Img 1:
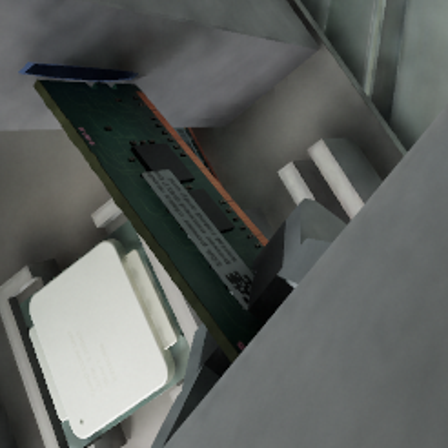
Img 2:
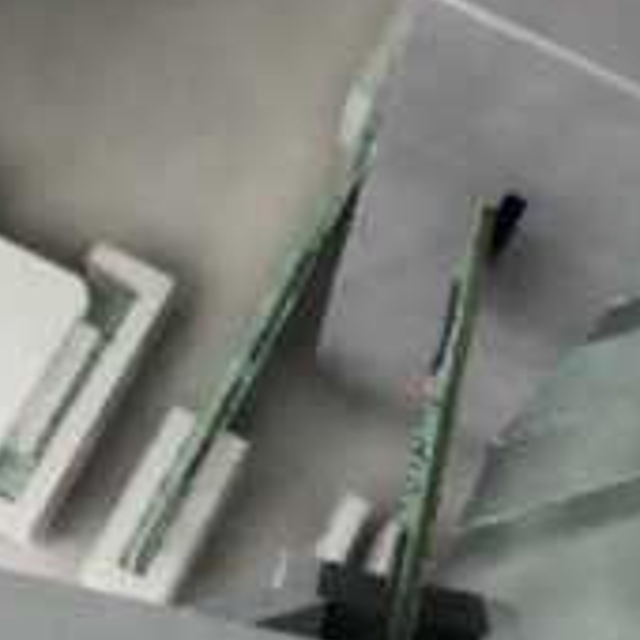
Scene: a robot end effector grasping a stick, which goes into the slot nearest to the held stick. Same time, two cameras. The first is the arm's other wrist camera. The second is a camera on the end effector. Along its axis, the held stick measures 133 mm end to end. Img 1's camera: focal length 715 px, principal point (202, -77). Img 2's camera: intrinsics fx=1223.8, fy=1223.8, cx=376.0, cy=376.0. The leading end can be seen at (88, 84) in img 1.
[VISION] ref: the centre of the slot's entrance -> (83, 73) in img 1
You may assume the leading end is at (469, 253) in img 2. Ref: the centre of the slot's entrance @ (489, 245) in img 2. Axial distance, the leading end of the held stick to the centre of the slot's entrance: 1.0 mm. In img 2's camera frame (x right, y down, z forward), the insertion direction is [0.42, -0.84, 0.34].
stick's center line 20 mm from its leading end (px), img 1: (144, 155)
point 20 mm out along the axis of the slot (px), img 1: (125, 160)
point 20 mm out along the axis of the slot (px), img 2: (433, 363)
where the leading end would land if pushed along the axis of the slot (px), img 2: (472, 248)
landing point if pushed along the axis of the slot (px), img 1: (86, 80)

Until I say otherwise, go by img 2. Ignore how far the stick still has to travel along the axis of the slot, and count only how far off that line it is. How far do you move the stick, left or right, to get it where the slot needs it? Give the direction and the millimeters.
2 mm right

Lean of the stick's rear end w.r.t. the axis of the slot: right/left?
right

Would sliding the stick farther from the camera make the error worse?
Yes

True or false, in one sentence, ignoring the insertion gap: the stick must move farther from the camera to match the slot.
False, it must not move farther from the camera.
